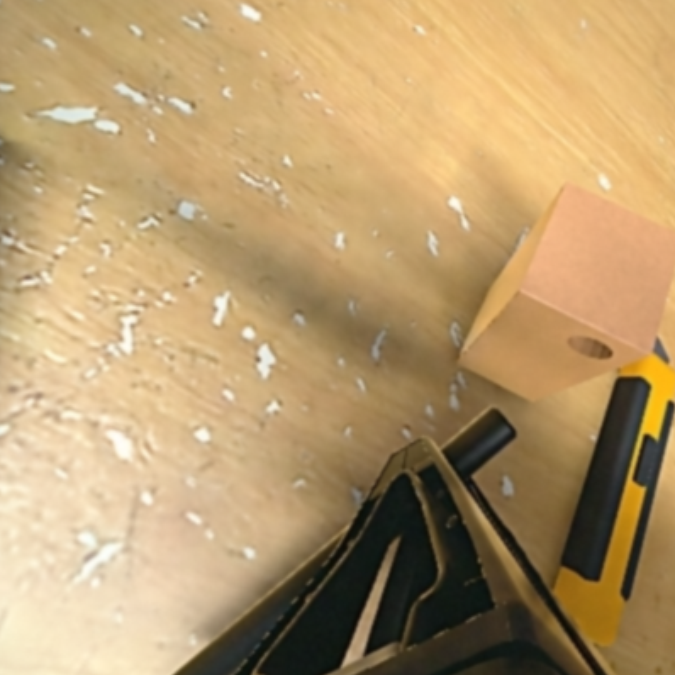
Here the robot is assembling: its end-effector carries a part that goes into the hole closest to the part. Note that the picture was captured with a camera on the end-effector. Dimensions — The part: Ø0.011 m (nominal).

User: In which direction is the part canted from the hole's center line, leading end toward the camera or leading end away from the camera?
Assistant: Toward

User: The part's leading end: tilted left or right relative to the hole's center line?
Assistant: Right

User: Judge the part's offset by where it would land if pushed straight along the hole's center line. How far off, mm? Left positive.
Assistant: 14.5 mm

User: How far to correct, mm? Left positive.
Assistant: -14.5 mm

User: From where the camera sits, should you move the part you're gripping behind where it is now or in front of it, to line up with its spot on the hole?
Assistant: In front

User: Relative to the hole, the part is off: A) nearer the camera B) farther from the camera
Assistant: B
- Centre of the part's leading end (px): (506, 419)
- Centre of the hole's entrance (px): (589, 347)
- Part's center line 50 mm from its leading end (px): (370, 533)
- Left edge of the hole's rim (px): (567, 339)
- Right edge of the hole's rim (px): (612, 355)
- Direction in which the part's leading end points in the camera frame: [0.77, -0.64, 0.03]
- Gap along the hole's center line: 28.5 mm
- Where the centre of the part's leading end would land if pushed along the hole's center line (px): (539, 334)
